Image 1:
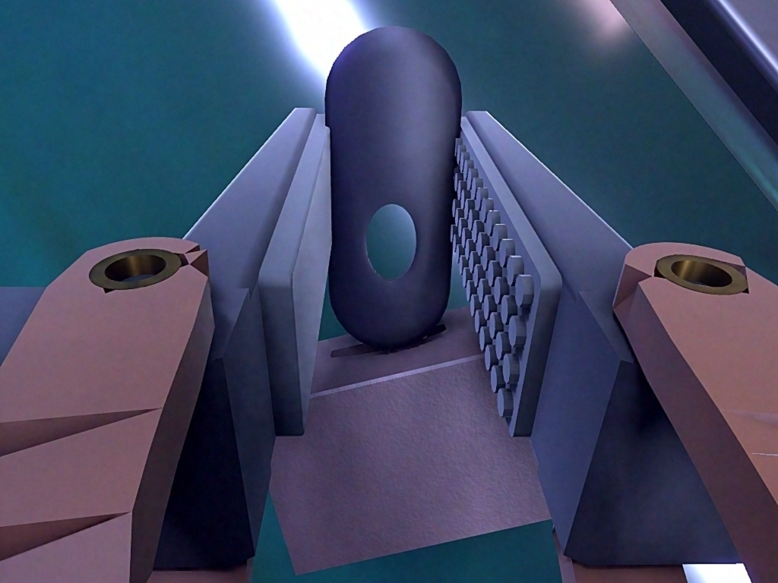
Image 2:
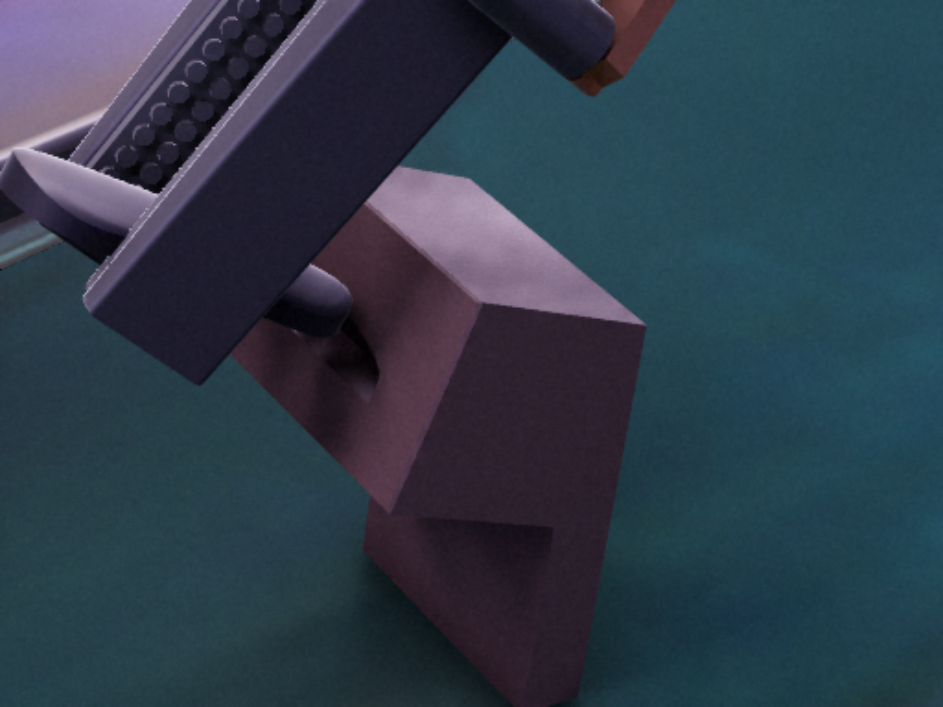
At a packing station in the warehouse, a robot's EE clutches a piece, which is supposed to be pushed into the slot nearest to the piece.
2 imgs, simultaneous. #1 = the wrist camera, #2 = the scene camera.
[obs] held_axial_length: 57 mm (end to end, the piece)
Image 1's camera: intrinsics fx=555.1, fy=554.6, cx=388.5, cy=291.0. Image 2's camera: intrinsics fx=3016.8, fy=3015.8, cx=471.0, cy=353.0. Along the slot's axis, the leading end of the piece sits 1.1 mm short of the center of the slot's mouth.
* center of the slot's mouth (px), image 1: [387, 342]
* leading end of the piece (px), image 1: [388, 344]
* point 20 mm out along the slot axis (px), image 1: [364, 249]
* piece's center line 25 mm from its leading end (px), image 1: [390, 219]
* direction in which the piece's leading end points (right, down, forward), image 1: [-0.02, 0.95, 0.32]
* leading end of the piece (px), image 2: [342, 305]
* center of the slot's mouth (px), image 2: [336, 338]
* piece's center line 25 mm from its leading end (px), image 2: [200, 248]
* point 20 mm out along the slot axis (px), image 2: [229, 325]
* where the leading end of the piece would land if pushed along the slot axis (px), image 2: [347, 306]
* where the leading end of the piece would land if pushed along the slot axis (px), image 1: [389, 350]
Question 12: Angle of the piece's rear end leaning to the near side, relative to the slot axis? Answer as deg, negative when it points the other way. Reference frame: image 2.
-10
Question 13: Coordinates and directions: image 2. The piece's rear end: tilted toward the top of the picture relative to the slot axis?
yes
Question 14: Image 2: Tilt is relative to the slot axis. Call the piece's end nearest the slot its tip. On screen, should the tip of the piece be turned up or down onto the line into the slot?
up
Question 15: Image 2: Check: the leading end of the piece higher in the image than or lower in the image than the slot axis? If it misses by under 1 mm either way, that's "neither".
higher
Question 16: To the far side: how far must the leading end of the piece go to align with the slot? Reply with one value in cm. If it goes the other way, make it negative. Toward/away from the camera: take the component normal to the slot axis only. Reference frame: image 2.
+0.2
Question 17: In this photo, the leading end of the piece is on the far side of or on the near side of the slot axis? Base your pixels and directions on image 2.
near side
